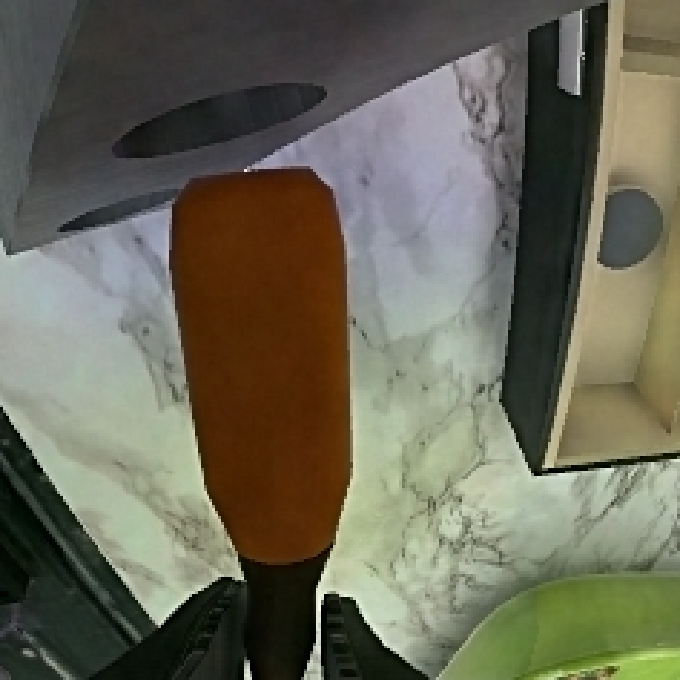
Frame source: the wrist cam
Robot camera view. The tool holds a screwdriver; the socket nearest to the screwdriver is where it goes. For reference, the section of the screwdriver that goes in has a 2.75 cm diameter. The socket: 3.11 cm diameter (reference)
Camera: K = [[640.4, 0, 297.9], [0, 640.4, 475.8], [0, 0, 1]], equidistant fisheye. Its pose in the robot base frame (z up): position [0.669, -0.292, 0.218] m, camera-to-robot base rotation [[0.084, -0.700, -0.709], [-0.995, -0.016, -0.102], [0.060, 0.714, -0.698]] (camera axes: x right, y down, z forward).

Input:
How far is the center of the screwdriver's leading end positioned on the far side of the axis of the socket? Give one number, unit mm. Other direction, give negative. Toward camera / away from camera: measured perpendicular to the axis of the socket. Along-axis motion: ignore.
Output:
8.3
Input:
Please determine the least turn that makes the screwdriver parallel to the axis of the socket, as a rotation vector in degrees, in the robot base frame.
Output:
[3, 8, 12]
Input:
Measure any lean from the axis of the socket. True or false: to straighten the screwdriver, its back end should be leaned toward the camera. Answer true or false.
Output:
true
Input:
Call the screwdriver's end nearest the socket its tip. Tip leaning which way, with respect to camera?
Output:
Toward the camera.
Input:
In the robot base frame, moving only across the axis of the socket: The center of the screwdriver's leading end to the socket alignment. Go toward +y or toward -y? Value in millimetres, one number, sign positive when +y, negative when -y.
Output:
3.0
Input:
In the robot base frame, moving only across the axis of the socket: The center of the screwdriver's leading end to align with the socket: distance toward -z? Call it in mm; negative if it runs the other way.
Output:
-7.7
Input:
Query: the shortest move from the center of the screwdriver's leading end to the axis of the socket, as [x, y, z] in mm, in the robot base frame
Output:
[2.8, 3.0, 7.7]
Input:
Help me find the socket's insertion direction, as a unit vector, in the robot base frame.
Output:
[0.85, 0.31, -0.42]
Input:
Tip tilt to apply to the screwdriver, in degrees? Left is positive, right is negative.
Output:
+12°
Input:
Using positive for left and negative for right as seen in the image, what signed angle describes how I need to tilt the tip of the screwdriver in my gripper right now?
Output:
12°
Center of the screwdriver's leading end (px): [252, 169]
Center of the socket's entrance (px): [219, 122]
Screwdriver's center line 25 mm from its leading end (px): [260, 323]
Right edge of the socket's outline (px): [327, 95]
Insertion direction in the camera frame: [-0.26, -0.90, -0.34]
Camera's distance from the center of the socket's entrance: 9.4 cm
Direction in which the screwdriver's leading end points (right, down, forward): [-0.04, -0.89, -0.46]
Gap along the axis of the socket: 6.8 mm
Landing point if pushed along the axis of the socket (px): [240, 128]
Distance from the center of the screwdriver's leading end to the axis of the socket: 8.8 mm
